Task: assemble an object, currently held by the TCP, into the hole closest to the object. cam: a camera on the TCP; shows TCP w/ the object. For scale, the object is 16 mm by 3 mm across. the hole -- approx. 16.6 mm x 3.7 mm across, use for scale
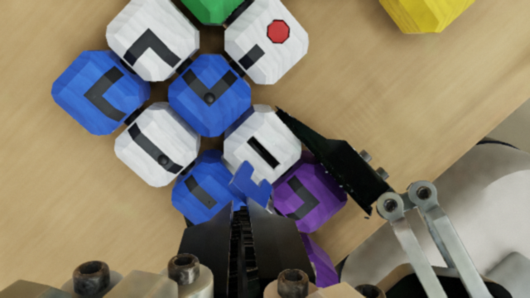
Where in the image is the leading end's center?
(258, 172)
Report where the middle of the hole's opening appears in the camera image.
(263, 153)
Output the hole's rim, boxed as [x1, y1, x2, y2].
[246, 136, 280, 169]
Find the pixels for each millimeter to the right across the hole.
2.4
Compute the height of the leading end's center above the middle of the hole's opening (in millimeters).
8.1 mm
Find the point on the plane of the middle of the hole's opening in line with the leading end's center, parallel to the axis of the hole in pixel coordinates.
(256, 166)
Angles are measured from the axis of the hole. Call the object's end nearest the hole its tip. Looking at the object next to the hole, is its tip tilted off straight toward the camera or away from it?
Its tip is tilted off toward the camera.
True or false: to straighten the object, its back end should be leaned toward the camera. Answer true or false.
true
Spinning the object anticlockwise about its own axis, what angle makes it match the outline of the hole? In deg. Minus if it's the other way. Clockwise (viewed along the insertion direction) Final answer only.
-1
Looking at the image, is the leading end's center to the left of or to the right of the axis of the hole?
left
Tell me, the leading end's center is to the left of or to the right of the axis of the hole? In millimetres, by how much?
left, 4.0 mm
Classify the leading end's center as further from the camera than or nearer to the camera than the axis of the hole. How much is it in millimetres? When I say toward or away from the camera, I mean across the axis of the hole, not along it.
further, 5.2 mm
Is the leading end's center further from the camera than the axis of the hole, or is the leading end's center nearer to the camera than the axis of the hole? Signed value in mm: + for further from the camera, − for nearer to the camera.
5.2
